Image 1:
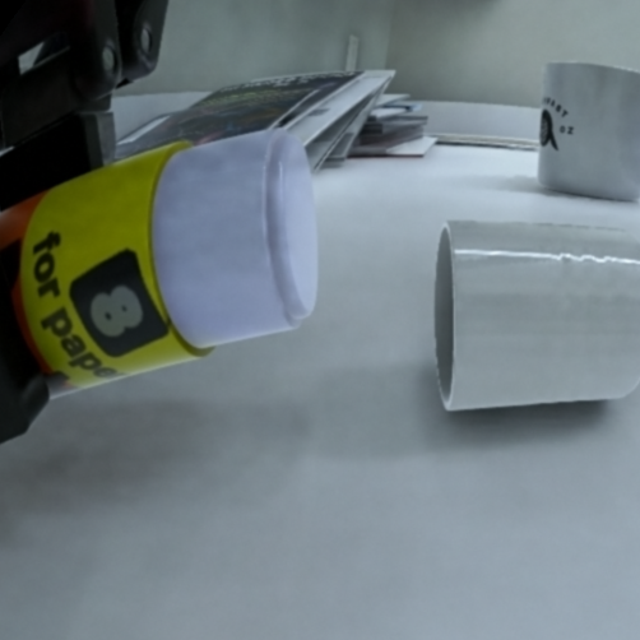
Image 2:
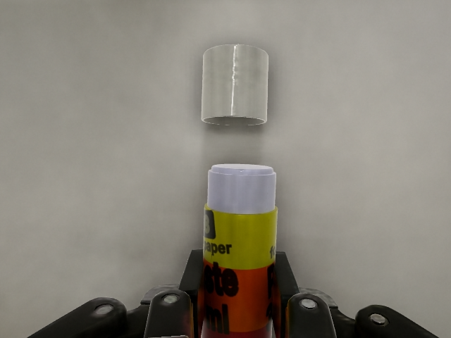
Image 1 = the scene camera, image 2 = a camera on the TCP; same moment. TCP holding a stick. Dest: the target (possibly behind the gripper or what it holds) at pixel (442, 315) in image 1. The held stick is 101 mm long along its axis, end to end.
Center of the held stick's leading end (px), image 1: (303, 225)
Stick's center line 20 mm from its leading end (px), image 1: (169, 255)
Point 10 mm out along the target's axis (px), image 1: (377, 319)
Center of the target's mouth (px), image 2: (233, 121)
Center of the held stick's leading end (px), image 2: (242, 166)
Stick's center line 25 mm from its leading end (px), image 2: (240, 228)
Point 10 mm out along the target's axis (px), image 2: (233, 143)
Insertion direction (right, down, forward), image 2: [0.03, -1.00, -0.01]
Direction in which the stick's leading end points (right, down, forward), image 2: [0.03, -0.99, -0.10]
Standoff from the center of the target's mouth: 20.0 mm
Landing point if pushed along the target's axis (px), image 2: (243, 115)
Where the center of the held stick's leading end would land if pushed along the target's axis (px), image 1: (451, 219)
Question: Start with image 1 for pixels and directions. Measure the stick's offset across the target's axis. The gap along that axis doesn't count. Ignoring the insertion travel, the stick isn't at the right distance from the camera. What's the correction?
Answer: Move it farther from the camera.
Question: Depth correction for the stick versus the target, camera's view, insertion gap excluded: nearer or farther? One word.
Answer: farther
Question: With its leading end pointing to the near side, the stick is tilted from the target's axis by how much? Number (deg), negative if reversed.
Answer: 2
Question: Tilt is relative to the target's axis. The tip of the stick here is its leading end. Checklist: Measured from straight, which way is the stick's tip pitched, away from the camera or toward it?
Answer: The tip is pitched 2° toward the camera.
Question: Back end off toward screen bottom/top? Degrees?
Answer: Toward screen bottom, 5°
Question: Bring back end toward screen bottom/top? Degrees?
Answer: Toward screen top, 5°
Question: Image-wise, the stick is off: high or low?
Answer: High
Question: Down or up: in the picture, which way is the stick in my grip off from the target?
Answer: up
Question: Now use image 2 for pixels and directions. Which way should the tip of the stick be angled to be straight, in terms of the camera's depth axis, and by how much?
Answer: Away from the camera, 5°
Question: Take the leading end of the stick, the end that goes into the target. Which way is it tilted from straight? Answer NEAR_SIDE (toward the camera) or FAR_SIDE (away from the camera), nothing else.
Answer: NEAR_SIDE
